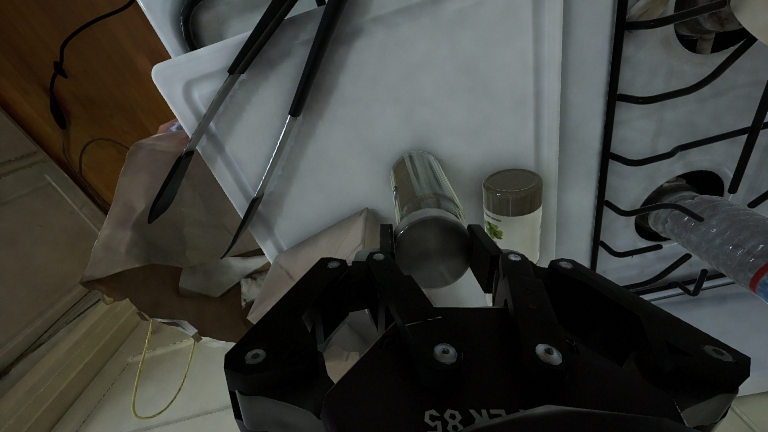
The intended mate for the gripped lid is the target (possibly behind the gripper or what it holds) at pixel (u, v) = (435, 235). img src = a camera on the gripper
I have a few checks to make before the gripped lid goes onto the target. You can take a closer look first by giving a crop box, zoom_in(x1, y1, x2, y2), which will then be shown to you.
zoom_in(320, 150, 480, 310)
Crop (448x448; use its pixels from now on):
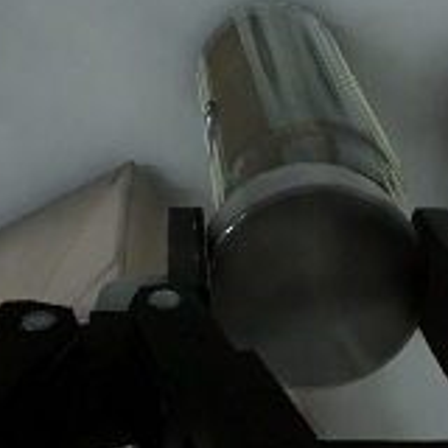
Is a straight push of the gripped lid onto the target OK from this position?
No. Swing the gripped lid's tail end 3° left and 13° away from the camera, pivoting on its leading end. Shift the gripped lid 0.5 cm right. Then push it straight on.
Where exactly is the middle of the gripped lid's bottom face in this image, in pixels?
(305, 265)
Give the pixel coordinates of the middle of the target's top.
(322, 239)
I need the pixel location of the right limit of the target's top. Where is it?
(412, 213)
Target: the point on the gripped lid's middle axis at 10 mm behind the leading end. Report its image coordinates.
(313, 286)
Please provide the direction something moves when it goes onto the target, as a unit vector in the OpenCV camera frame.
[-0.04, -0.52, 0.85]
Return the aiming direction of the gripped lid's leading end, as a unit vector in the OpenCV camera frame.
[-0.02, -0.31, 0.95]
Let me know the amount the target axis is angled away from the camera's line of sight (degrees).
37°
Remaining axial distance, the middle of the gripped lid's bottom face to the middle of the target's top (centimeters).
0.7 cm
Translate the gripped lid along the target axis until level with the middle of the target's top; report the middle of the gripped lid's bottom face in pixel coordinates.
(299, 245)
